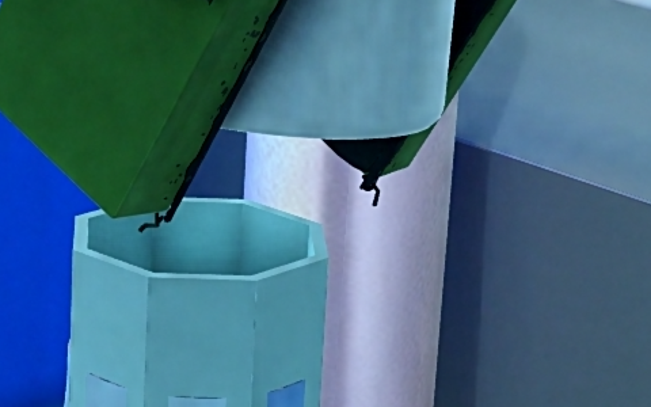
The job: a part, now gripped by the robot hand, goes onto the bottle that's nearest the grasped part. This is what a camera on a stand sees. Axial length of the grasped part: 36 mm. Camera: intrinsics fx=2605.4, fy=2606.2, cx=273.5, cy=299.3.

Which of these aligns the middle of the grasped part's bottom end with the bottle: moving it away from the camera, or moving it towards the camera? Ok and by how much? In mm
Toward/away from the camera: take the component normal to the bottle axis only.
12.8 mm away
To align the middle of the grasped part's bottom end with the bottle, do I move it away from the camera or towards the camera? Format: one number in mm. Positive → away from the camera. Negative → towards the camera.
12.8
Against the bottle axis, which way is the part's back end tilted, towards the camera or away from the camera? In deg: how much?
5° away
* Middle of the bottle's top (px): (200, 236)
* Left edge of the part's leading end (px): (101, 87)
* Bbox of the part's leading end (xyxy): [101, 70, 439, 143]
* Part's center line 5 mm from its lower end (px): (276, 56)
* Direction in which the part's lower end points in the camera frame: [-0.10, 0.96, 0.26]
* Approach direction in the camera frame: [-0.05, 0.94, 0.35]
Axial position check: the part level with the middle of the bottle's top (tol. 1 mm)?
No
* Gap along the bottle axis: 18.8 mm
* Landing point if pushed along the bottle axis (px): (261, 279)
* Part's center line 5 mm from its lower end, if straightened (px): (274, 57)
